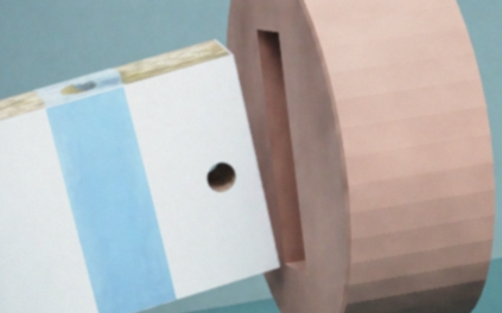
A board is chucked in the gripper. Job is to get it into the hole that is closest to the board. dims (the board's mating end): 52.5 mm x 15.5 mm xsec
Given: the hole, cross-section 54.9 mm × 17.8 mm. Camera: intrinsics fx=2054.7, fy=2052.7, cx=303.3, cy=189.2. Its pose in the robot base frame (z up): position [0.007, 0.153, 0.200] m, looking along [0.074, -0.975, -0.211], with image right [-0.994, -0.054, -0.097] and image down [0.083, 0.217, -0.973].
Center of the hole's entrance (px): (281,151)
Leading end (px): (248,153)
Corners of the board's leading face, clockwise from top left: (215,38), (233,54), (280,267), (261,246)
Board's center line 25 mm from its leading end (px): (144,184)
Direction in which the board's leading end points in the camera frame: [0.93, -0.28, 0.22]
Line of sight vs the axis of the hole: 75°
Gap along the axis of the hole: 0.5 cm
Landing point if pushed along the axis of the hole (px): (269,150)
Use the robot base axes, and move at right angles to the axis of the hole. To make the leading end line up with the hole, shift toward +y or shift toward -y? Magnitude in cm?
1.0 cm +y
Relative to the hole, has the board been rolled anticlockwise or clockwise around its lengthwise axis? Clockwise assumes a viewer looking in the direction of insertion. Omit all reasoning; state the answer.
Clockwise
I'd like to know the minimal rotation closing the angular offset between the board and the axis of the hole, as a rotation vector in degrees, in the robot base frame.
[3, -8, 1]
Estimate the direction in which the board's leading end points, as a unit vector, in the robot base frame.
[-0.94, -0.32, 0.14]
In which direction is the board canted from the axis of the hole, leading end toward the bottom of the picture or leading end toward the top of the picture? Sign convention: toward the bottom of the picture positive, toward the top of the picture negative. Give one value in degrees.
-8
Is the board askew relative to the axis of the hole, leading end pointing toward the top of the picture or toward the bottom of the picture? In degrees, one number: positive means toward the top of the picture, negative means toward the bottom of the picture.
8
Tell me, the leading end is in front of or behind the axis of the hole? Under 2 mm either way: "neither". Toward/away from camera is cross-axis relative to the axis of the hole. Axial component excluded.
Behind
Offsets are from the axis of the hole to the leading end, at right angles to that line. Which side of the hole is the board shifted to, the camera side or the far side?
The far side, 10 mm.
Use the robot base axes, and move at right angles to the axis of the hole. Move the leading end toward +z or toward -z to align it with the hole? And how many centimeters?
0.1 cm +z
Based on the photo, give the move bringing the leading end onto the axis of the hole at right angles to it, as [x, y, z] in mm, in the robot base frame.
[-3.6, 9.5, 1.4]
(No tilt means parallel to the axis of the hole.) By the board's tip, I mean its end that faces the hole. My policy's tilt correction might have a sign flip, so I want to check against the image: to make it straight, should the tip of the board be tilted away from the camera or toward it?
The tip should be tilted away from the camera.
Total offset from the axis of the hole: 1.0 cm
